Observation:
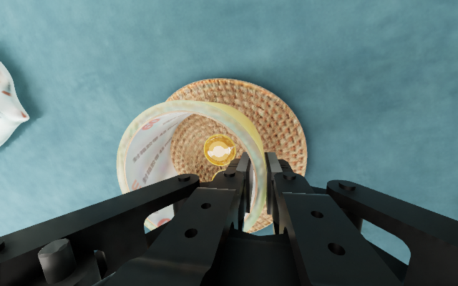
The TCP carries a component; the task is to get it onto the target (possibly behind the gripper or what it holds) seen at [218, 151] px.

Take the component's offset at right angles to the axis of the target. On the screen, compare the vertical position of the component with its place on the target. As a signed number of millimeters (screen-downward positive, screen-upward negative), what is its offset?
+1.9 mm
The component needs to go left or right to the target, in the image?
Right
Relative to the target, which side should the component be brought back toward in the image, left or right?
Right
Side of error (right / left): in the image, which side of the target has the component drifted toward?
Left
